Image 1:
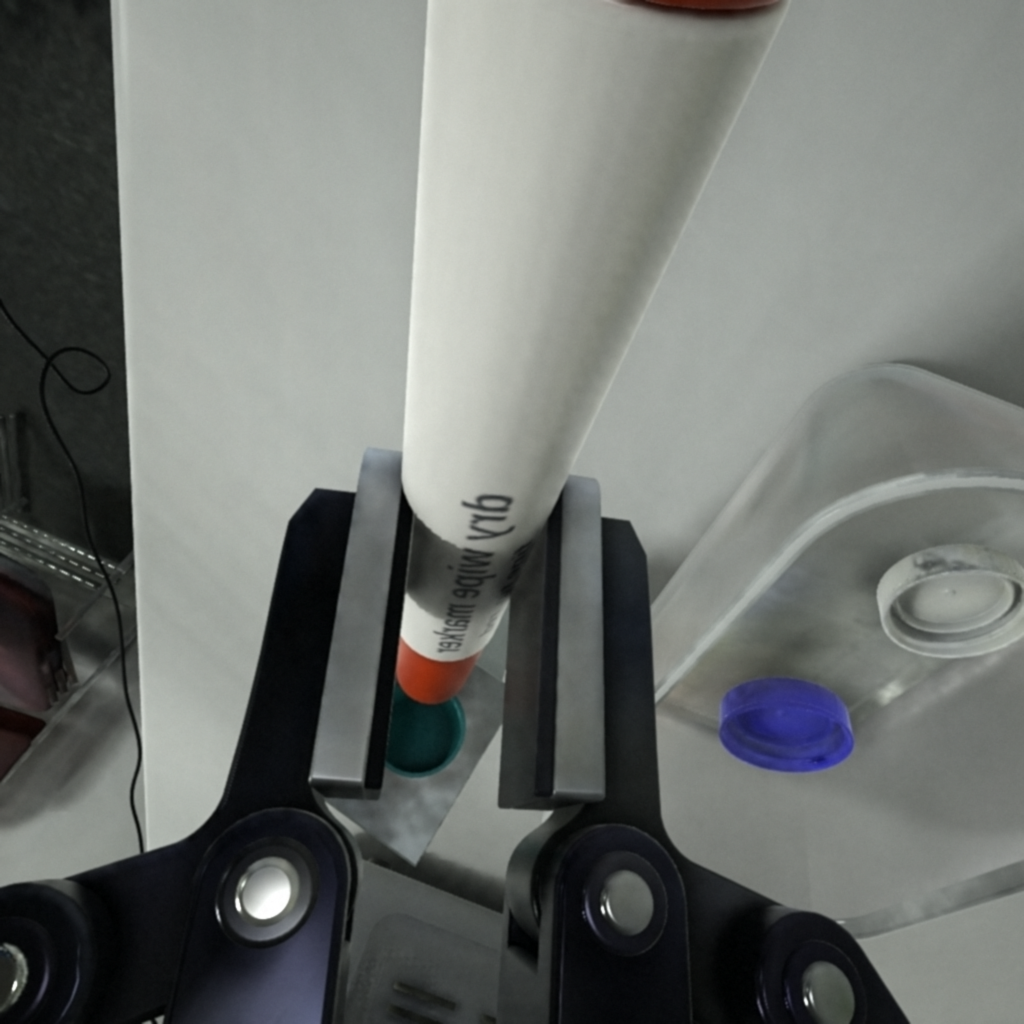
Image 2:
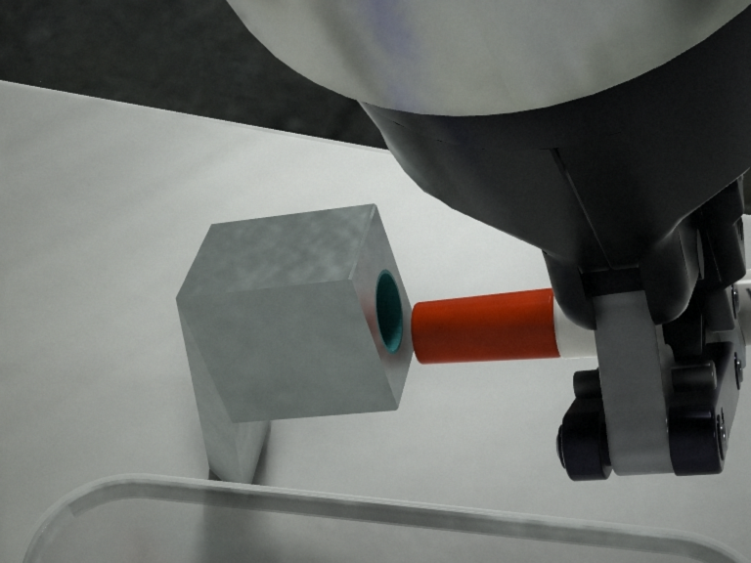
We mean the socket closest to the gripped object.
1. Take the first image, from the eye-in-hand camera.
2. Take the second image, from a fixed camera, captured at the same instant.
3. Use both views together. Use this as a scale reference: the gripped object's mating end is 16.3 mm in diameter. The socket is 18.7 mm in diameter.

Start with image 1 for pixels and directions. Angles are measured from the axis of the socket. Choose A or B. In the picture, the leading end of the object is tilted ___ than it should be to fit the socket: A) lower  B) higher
A

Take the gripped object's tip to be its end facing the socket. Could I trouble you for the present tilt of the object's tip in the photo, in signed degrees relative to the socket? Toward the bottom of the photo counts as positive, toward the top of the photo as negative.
+3°

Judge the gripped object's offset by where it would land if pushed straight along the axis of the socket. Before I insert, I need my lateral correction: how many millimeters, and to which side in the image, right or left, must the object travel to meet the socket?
2.1 mm, left

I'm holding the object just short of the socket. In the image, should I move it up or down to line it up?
down
